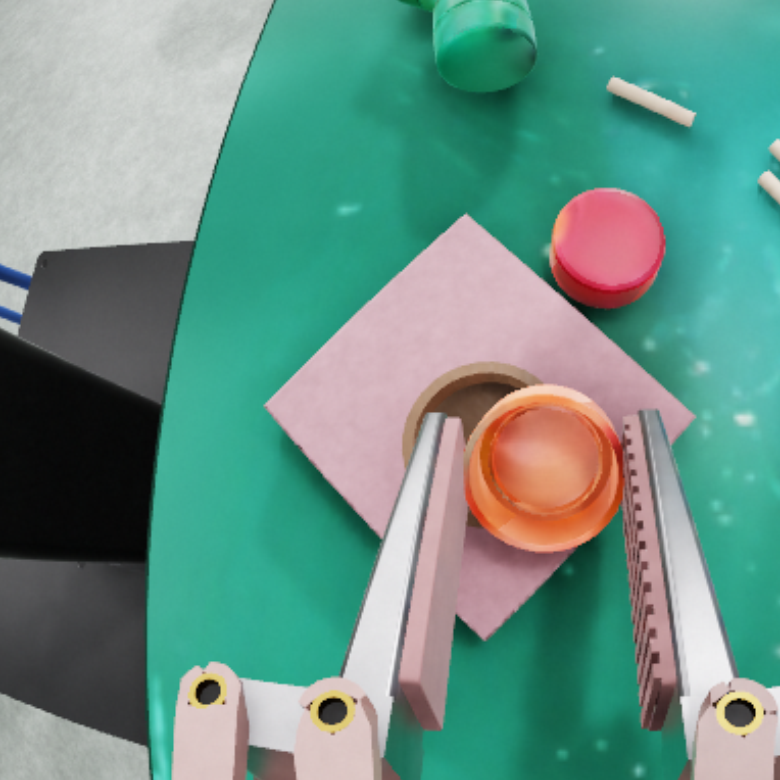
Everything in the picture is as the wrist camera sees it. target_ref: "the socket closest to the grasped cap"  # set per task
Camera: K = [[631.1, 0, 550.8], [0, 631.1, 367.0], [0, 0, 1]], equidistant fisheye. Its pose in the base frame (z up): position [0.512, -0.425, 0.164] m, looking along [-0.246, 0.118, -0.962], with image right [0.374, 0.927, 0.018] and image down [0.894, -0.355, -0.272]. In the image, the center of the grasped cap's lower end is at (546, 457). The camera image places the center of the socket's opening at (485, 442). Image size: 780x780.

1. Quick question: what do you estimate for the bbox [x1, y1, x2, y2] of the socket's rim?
[413, 373, 557, 515]
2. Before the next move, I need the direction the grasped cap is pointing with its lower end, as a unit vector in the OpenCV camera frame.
[0.00, -0.10, 1.00]
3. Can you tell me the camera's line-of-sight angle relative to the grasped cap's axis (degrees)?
14 degrees
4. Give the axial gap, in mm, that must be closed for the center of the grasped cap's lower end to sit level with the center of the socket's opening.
Unclear when looking along the axis: probably 0 to 15 mm. A side view would settle it.
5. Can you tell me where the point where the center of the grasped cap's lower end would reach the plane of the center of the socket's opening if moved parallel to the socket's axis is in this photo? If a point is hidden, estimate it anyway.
(545, 461)
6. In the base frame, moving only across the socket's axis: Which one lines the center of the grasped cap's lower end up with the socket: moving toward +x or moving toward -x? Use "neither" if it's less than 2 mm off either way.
-x
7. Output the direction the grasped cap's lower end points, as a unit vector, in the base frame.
[-0.33, 0.15, -0.93]
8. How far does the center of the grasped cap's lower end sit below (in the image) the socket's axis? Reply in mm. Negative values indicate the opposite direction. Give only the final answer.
4
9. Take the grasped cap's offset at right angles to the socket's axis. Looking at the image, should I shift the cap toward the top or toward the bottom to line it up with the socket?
Shift it toward the top of the image.
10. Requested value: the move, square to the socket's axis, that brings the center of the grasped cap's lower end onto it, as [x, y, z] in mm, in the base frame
[-9.2, -11.5, 0.0]
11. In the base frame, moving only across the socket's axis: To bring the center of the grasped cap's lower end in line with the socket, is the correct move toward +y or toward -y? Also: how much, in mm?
-y, 11 mm
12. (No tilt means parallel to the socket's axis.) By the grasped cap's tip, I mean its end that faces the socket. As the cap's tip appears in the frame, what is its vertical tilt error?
Tip tilted up
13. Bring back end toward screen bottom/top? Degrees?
Toward screen top, 21°
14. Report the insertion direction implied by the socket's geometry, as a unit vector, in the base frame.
[0.00, 0.00, -1.00]
